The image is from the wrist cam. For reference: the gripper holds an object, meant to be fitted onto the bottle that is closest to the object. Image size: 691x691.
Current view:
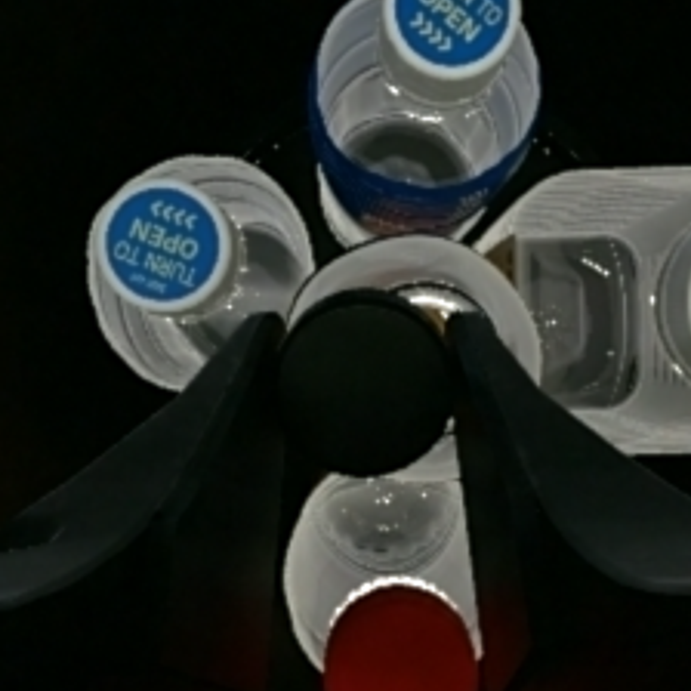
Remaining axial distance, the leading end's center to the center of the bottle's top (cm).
Hard to tell from nearly end-on: roughly 0 to 1.3 cm. A side view would help.
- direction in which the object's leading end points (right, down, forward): [0.02, -0.26, 0.96]
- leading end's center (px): (364, 375)
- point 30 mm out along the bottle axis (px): (439, 366)
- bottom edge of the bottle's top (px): (426, 431)
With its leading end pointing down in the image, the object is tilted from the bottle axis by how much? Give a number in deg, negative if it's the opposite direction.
-11
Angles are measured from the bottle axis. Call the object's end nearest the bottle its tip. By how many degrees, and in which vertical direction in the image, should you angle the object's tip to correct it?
11° down
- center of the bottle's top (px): (426, 362)
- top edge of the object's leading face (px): (364, 287)
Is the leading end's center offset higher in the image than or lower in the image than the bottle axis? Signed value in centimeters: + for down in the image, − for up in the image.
0.2
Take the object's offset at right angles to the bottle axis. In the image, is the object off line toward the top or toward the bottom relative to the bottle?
Toward the bottom
